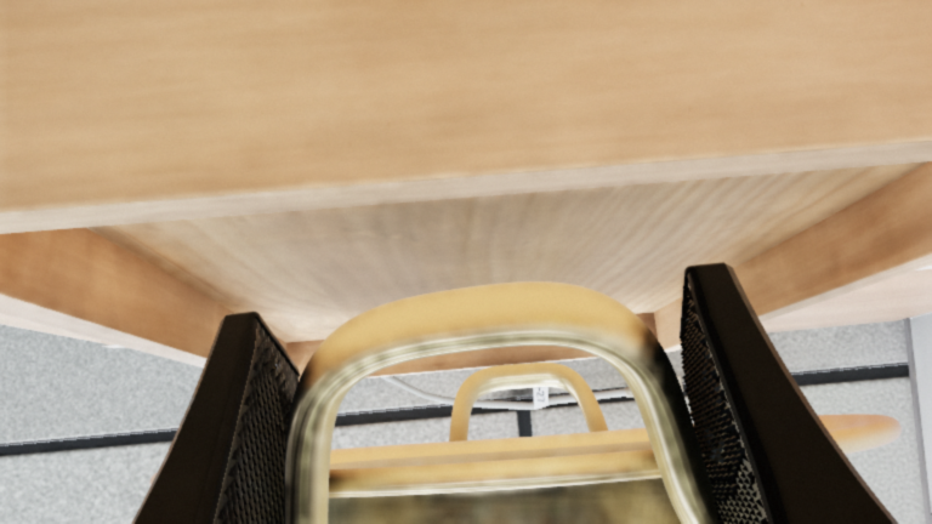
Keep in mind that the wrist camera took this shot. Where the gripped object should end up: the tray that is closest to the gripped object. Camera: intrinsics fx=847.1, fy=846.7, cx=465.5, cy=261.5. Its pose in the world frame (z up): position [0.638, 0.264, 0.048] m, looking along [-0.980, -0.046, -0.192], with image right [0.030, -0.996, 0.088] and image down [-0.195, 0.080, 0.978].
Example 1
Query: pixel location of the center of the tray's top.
[499, 330]
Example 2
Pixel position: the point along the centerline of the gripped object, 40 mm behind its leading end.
[521, 507]
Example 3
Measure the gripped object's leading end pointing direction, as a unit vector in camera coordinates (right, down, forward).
[-0.08, -0.98, 0.18]
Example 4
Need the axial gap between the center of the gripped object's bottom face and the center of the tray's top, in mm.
2.2 mm
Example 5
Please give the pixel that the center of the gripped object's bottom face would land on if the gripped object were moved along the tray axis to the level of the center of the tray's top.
[506, 333]
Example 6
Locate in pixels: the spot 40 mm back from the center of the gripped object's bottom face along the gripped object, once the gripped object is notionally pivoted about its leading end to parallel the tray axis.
[523, 507]
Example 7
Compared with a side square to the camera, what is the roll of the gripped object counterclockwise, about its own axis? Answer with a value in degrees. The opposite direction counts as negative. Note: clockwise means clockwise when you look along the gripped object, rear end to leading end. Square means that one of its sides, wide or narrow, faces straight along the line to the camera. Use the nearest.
2.0
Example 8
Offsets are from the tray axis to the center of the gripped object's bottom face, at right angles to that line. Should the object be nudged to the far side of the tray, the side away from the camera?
No
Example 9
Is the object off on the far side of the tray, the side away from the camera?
Yes
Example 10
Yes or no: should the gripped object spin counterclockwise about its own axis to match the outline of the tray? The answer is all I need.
No
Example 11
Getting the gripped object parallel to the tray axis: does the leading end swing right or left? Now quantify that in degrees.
Left, 0.6 deg
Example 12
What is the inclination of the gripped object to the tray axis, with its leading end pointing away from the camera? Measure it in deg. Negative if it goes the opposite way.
-0.7
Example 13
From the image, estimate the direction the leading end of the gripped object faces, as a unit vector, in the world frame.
[0.01, -0.01, -1.00]
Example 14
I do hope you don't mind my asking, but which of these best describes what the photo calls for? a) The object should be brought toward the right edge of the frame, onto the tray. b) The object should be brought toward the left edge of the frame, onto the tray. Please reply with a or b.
b
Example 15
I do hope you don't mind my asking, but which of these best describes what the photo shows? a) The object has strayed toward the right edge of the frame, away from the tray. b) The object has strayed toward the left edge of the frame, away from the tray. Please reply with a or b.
a
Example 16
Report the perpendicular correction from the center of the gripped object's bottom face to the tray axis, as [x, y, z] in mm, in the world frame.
[8.4, 2.4, 0.0]
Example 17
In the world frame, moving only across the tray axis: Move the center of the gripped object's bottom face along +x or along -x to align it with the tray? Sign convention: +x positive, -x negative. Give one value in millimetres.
8.4
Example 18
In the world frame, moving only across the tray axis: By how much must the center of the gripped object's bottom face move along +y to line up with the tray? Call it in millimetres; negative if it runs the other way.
2.4
